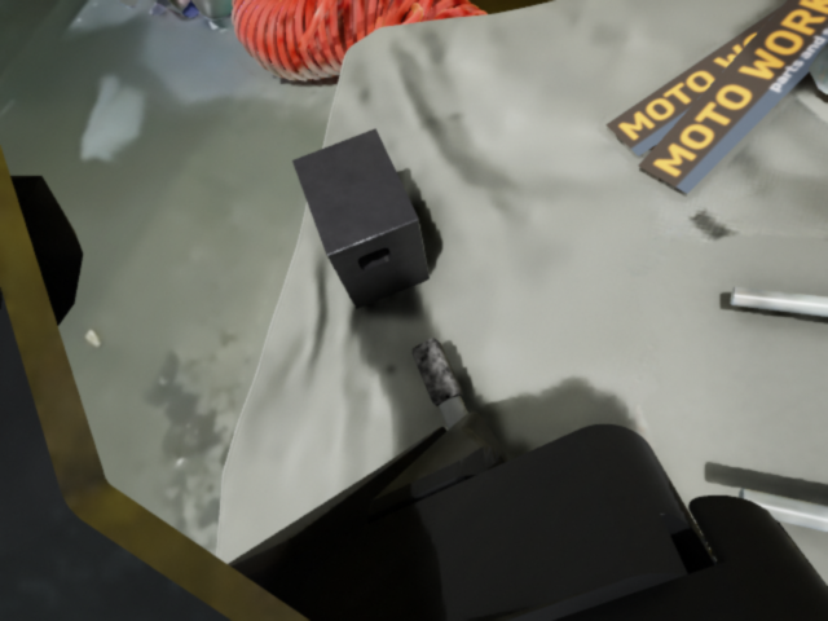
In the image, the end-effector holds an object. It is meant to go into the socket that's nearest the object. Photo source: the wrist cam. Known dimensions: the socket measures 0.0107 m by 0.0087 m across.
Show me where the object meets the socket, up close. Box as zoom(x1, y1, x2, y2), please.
zoom(280, 210, 520, 450)
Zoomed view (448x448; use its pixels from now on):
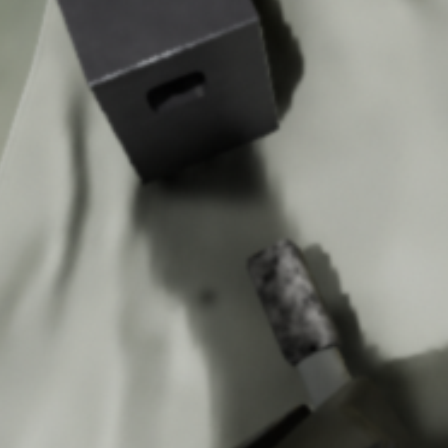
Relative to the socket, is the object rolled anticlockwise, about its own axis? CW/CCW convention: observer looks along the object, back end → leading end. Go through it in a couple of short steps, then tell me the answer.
Across its leading end, its midline runs from (247, 261) to (292, 237)
Matched to the socket, that would run from (246, 259) to (294, 239)
So it's rolled about 14° anticlockwise
=> Yes
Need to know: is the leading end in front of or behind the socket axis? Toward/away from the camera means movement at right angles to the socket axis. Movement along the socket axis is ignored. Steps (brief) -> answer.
Leading end at (270, 249), socket at (177, 92)
Gap along the axis ≈ 30.8 mm
Pushed straight in, it lands at (207, 101)
Its miss has a component of 19.5 px away from the viewer
Scale that way ≈ 2.9 px/mm
Offset = 19.5 / 2.9 = 6.7 mm
=> Behind
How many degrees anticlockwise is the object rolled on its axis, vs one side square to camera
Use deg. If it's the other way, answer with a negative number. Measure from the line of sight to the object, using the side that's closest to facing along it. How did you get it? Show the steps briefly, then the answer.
Across its leading end, its midline runs from (247, 261) to (292, 237)
Square to the camera, that would run from (246, 260) to (294, 239)
So it's rolled about 12° anticlockwise
=> 12
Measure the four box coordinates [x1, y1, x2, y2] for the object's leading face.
[240, 232, 298, 265]
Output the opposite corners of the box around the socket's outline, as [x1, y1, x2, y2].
[146, 71, 207, 112]
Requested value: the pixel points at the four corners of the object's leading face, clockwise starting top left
(240, 256), (286, 232), (298, 242), (254, 265)
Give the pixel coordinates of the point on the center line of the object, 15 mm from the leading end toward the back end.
(305, 330)
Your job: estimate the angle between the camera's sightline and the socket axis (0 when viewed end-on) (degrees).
59
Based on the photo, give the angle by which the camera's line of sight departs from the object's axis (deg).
69
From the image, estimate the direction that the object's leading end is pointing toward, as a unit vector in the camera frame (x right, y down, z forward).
[-0.36, -0.83, 0.41]
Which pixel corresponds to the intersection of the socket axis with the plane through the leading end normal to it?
(240, 246)
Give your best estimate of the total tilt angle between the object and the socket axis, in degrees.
1
